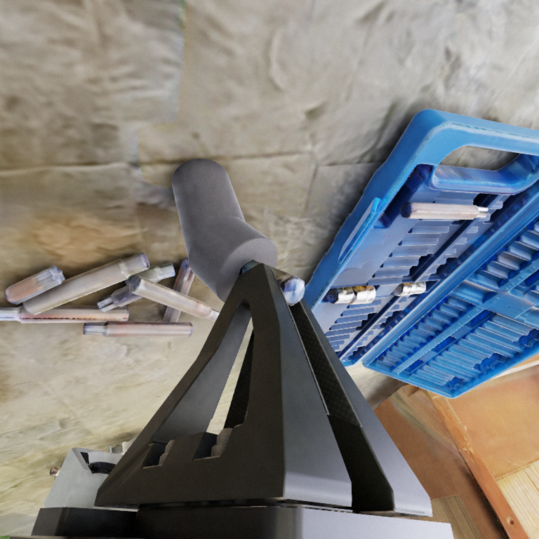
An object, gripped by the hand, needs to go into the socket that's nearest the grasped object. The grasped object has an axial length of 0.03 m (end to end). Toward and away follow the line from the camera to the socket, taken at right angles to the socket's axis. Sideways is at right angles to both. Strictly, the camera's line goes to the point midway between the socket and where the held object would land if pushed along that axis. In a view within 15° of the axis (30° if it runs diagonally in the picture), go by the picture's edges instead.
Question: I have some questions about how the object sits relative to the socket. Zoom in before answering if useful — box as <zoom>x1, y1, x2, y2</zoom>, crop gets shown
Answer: <zoom>200, 240, 330, 370</zoom>
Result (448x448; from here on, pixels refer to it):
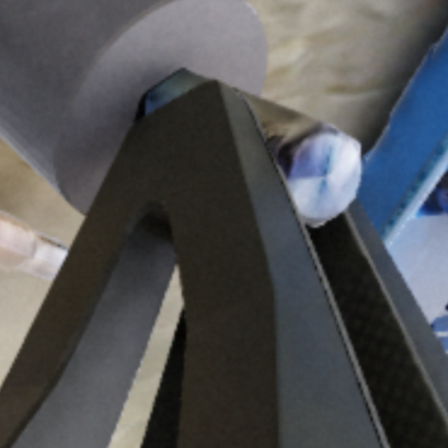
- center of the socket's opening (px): (169, 111)
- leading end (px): (179, 113)
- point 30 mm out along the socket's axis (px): (341, 252)
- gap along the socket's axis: 2 mm
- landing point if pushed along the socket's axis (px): (169, 105)
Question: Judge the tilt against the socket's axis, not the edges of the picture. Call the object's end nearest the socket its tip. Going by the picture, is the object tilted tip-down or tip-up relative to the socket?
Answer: tip-down
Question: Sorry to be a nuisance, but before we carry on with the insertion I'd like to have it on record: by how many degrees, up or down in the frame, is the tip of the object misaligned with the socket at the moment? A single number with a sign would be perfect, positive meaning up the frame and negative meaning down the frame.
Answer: -8°
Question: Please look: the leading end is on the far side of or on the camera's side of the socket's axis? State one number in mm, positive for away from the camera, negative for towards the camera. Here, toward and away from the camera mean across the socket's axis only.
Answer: -1
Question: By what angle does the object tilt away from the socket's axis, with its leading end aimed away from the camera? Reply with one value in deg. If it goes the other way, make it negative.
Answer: 22
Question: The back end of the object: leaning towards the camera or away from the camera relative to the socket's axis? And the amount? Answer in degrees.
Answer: towards, 22°
